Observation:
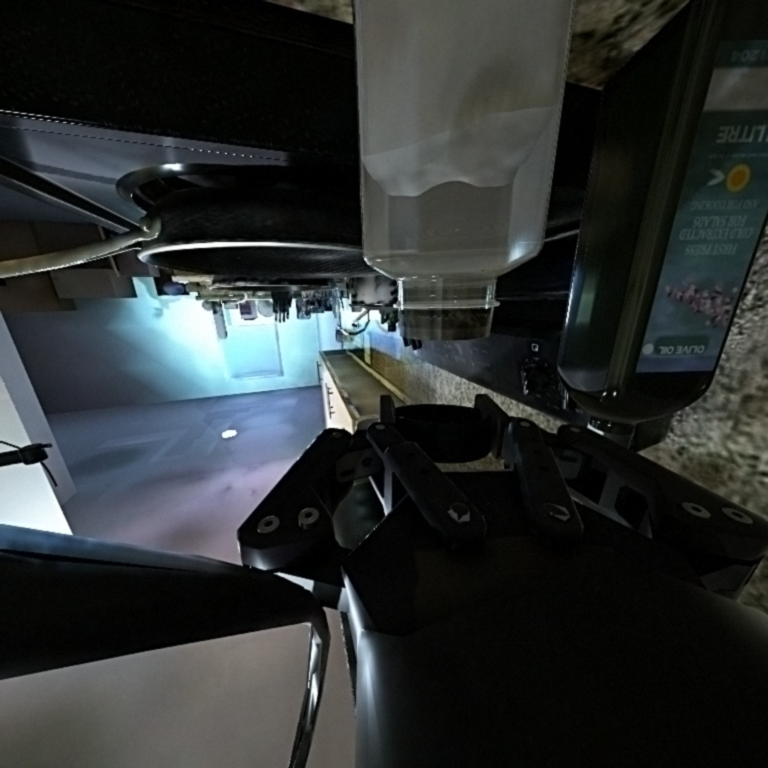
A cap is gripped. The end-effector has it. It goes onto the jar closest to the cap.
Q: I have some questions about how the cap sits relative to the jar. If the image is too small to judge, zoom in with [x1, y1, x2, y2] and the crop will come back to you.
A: [330, 290, 530, 490]
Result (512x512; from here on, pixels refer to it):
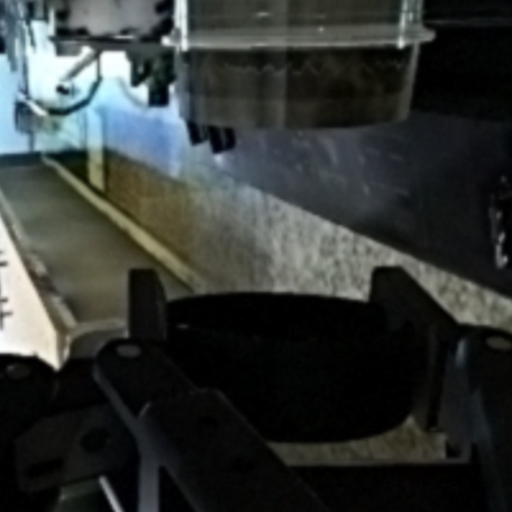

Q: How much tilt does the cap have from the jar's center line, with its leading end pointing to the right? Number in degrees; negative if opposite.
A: -1

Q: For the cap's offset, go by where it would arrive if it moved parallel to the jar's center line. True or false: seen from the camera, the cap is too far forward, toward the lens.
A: True

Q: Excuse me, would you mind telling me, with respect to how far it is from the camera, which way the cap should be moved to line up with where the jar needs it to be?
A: Farther from the camera

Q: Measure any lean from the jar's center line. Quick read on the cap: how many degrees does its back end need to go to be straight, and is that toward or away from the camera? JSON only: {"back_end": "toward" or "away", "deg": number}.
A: {"back_end": "away", "deg": 12}

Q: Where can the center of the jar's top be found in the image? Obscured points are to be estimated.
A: (289, 114)

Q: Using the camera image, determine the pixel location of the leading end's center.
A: (279, 312)

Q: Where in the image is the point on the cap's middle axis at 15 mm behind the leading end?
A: (277, 379)

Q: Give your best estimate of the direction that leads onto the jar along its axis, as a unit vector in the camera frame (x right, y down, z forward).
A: [-0.02, -0.96, -0.29]

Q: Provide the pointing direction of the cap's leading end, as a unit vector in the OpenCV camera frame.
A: [0.00, -1.00, -0.09]

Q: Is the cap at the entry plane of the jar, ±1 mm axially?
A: no

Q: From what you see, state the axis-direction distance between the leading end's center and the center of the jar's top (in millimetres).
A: 40.5 mm

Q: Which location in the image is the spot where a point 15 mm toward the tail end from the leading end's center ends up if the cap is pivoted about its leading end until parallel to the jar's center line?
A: (276, 374)

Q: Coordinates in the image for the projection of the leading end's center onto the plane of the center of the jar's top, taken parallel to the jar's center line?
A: (286, 123)

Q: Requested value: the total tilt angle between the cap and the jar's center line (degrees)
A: 12°

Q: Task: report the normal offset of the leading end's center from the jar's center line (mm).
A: 15.2 mm
